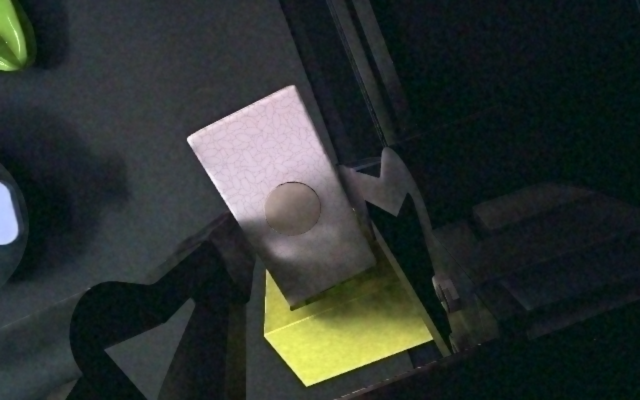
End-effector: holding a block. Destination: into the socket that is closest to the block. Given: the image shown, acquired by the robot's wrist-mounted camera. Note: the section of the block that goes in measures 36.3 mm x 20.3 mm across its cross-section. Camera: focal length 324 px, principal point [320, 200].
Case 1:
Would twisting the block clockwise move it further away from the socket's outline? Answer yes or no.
No
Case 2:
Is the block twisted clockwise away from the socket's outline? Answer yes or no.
No
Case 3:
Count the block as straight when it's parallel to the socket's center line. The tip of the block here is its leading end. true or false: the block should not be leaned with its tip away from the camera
false
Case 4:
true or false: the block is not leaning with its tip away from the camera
true
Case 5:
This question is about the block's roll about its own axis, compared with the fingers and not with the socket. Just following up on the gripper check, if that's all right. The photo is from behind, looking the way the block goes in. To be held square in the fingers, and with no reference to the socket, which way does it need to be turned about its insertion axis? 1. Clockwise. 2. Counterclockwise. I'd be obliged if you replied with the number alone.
1
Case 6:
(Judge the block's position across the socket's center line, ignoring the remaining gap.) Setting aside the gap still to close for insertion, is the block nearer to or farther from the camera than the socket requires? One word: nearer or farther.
nearer
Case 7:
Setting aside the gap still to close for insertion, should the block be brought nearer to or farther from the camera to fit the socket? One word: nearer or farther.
farther
